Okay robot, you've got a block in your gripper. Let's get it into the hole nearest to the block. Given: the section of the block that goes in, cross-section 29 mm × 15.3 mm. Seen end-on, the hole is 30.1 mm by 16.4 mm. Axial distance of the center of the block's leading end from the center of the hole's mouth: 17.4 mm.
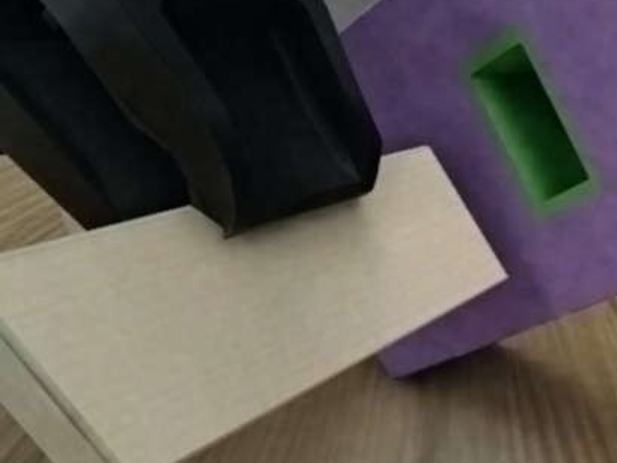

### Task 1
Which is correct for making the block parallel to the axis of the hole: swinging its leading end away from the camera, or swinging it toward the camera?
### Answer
Away
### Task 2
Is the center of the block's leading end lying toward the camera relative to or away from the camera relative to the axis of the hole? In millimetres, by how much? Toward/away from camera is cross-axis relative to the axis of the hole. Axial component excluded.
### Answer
12.3 mm away
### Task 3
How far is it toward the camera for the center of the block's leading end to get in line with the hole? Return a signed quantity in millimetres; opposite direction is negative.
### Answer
12.3
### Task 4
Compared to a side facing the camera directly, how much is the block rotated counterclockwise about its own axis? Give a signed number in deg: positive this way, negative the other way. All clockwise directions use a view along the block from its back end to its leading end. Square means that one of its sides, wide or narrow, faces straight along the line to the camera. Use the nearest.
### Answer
4
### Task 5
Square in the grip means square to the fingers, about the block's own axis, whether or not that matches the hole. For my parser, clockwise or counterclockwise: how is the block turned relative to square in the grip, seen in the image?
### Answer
clockwise
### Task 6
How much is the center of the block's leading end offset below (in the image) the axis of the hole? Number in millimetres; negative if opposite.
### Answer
14.7
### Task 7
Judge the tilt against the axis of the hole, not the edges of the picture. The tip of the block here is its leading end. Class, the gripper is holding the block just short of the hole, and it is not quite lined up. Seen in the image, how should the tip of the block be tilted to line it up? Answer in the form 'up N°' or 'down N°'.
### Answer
down 3°
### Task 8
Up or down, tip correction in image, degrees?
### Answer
Down 3°
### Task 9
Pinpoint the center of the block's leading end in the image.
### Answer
[448, 224]
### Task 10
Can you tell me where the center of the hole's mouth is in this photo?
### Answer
[528, 127]
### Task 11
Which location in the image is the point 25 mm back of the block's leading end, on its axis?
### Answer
[327, 273]
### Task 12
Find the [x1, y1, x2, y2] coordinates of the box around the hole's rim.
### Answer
[468, 41, 589, 205]
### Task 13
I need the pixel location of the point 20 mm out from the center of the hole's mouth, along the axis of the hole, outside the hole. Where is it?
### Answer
[454, 140]
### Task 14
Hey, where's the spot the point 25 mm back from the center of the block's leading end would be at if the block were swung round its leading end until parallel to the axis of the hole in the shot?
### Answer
[326, 264]
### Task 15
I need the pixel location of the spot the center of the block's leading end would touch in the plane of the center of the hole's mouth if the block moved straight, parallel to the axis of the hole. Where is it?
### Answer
[509, 204]
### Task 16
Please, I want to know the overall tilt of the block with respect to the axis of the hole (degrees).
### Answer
4
